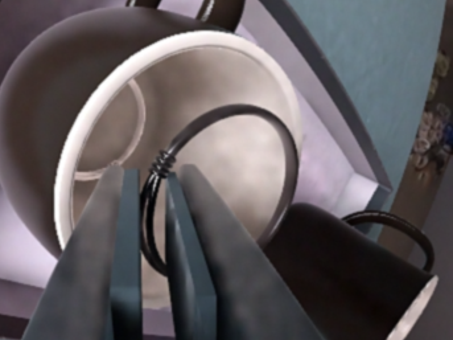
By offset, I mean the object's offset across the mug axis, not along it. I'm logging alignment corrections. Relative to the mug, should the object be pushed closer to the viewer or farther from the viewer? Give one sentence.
It should be pushed closer to the viewer.
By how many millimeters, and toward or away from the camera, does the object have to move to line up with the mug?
3.2 mm toward the camera.
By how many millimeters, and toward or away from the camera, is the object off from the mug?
3.2 mm away from the camera.
